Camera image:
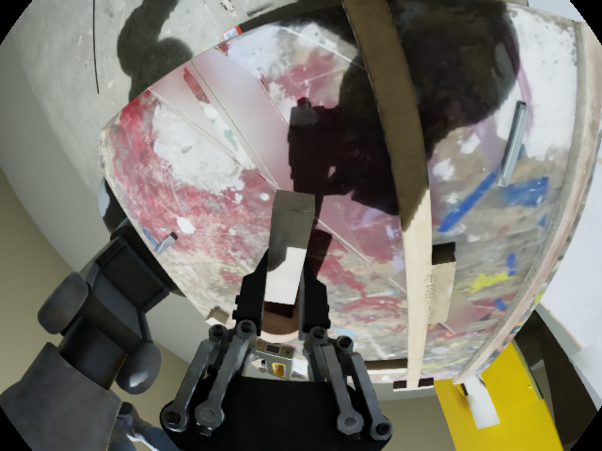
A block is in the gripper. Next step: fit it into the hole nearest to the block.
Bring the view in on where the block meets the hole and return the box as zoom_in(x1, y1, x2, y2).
zoom_in(210, 180, 360, 330)
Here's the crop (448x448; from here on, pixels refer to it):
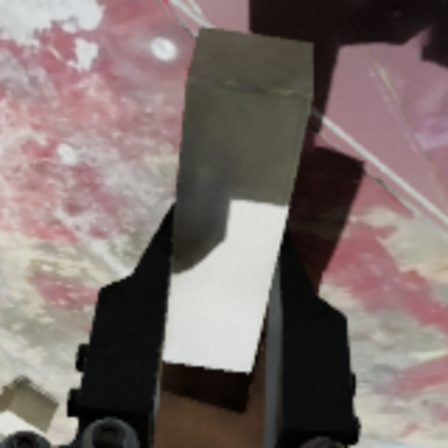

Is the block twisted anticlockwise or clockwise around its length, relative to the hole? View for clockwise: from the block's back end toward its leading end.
Anticlockwise

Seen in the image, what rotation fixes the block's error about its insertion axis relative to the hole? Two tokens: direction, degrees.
clockwise 9

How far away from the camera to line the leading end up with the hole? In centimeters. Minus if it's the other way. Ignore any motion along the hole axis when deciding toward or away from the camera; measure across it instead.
-0.4

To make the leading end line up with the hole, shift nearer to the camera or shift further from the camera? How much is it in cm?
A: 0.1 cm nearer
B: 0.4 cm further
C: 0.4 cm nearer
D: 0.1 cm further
C

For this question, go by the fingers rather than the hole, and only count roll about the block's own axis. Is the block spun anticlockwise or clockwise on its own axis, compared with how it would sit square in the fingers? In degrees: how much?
3° clockwise

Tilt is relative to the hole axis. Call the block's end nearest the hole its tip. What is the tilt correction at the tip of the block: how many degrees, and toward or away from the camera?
16° away from the camera

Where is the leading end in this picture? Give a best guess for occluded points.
[210, 338]

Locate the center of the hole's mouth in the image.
[205, 358]

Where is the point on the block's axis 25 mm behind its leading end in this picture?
[220, 274]

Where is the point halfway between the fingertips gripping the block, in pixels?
[226, 214]

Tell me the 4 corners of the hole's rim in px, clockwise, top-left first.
[170, 305], [266, 333], [244, 414], [142, 384]

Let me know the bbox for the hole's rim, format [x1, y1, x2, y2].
[142, 305, 266, 414]

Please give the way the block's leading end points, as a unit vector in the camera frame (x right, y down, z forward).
[-0.15, 0.79, 0.59]

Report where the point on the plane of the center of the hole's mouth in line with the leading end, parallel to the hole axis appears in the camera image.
[209, 343]

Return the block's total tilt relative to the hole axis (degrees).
16
